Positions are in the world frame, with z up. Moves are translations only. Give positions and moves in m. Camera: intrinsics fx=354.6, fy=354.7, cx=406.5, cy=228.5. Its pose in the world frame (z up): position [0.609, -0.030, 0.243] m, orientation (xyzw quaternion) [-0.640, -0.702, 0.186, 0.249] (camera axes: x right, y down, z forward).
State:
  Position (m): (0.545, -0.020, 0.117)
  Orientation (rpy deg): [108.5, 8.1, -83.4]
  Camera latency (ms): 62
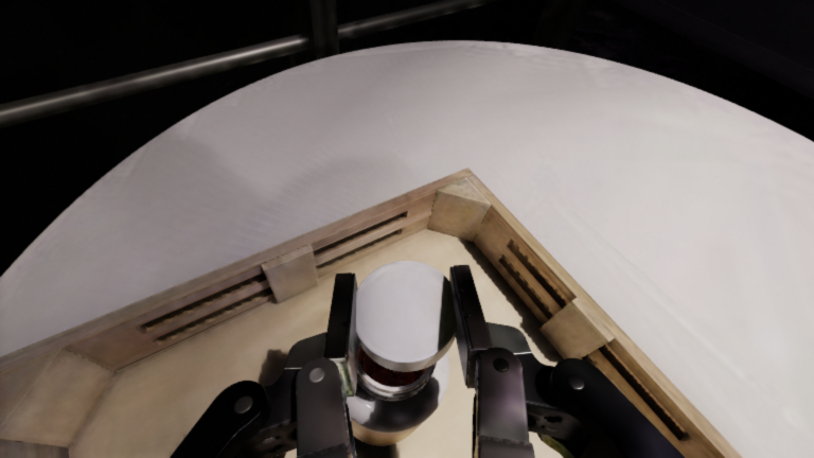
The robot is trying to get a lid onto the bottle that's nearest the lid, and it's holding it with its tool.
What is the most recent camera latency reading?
62 ms

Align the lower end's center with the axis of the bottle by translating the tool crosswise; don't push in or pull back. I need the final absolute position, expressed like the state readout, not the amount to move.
(0.552, -0.023, 0.117)
